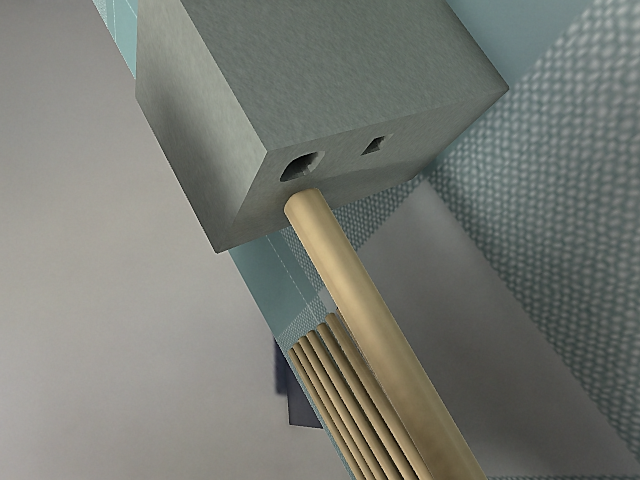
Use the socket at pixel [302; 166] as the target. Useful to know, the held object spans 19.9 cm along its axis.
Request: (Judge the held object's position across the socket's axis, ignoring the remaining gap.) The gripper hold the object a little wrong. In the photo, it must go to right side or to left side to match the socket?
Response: Right side
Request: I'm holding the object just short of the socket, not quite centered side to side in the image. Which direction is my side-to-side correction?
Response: Rightward.
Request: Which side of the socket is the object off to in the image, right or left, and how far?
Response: Left, 3 mm
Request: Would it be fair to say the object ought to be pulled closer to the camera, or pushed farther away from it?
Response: pulled
